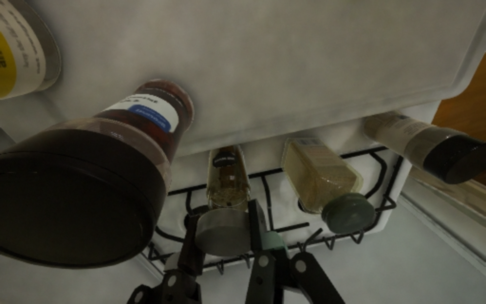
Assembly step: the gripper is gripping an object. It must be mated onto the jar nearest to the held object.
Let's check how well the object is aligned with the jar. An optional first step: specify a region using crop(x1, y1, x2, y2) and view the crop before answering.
crop(180, 150, 290, 260)
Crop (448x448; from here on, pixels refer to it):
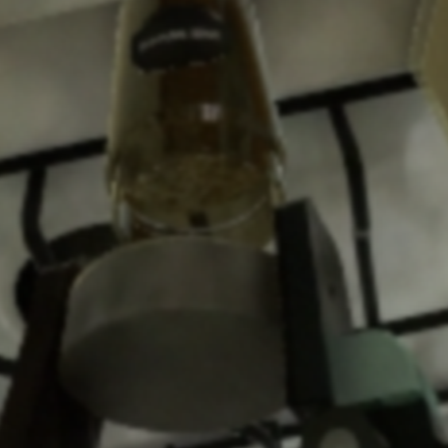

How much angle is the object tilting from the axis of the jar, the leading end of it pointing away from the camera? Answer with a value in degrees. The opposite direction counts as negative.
-5.1

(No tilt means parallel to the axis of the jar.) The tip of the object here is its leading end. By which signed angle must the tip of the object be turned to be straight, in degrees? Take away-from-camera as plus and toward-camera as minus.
+5.1°

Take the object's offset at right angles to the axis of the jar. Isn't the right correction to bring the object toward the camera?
No

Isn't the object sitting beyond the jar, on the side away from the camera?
No

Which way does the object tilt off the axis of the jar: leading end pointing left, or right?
right

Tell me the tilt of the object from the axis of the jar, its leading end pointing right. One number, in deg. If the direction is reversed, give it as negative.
4.7

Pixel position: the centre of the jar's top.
[200, 215]

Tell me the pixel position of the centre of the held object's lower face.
[190, 306]

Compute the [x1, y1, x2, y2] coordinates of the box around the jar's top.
[111, 149, 286, 273]

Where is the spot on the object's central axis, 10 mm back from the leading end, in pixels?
[188, 359]

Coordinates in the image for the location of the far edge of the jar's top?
[203, 273]

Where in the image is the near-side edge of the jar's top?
[197, 149]

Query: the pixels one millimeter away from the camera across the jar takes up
3.1

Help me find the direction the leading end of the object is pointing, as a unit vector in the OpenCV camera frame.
[-0.04, -0.59, 0.81]

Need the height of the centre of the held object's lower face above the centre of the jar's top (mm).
24.8 mm

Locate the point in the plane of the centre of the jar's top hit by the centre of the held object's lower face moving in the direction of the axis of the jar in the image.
[186, 207]
